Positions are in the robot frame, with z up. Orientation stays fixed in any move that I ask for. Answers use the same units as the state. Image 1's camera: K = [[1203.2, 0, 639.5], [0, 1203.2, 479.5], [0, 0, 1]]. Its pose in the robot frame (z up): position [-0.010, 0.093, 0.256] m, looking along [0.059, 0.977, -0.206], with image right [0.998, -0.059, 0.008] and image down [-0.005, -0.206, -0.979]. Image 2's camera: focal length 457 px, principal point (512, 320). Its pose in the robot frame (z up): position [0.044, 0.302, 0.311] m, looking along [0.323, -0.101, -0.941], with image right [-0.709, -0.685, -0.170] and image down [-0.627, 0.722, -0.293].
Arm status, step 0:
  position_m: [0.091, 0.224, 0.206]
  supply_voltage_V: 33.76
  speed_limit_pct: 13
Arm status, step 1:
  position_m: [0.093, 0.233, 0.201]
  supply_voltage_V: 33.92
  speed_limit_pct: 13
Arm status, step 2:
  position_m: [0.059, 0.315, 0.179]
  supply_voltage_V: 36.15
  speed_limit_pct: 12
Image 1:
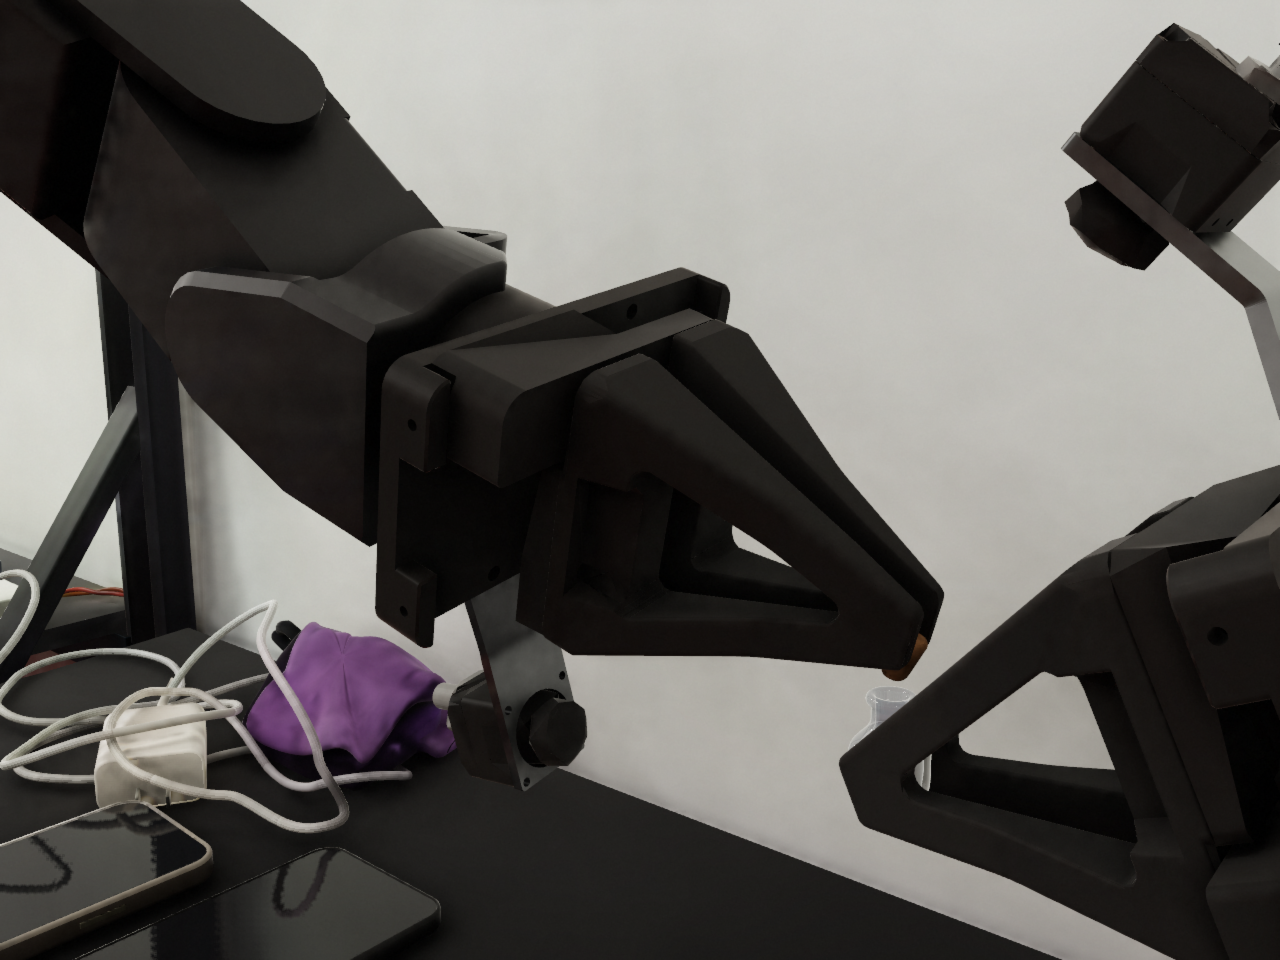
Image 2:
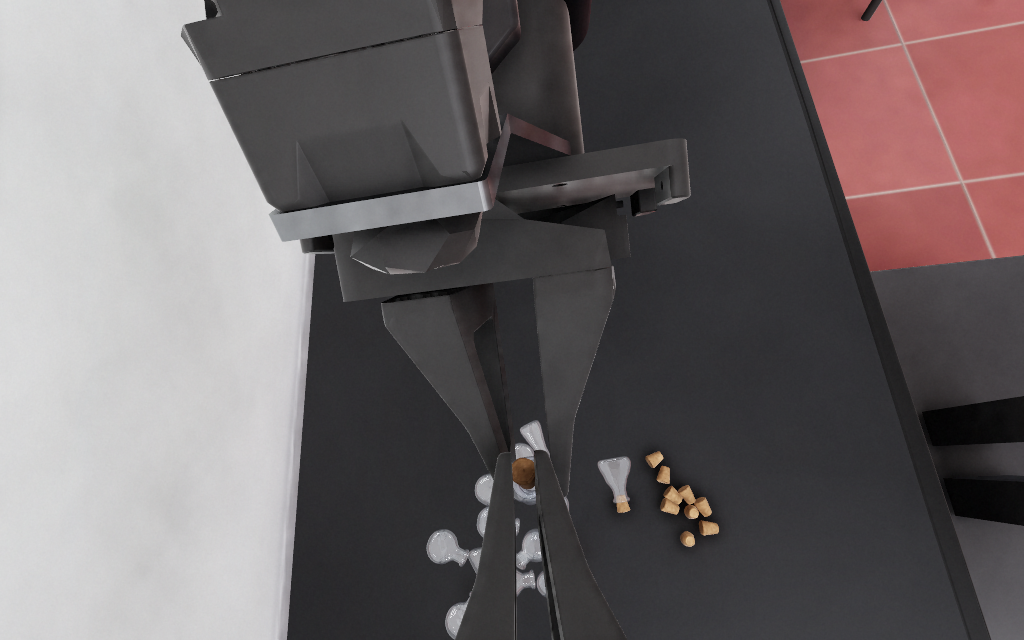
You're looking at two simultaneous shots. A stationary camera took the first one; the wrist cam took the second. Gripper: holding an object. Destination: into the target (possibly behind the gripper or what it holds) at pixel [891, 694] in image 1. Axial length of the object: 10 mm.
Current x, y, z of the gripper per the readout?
[0.059, 0.315, 0.179]
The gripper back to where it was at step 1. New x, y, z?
[0.093, 0.233, 0.201]
